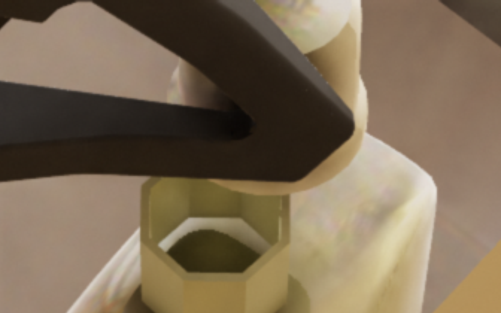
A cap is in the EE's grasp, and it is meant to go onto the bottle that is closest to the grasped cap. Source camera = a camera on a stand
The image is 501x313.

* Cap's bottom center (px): (266, 118)
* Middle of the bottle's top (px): (215, 214)
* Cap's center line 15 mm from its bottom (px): (269, 51)
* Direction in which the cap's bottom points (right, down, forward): [-0.10, 0.60, 0.80]
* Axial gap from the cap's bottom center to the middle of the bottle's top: 16.5 mm
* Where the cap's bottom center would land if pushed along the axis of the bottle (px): (264, 169)
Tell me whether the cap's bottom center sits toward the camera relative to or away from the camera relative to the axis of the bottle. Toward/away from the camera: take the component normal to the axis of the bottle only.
Away
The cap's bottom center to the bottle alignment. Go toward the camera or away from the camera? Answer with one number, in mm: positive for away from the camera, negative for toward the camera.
-8.0
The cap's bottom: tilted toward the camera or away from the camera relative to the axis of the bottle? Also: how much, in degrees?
Toward, 12°
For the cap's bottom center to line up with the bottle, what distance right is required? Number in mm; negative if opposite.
-7.3
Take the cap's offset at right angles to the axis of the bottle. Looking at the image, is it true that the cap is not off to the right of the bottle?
No
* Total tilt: 12°
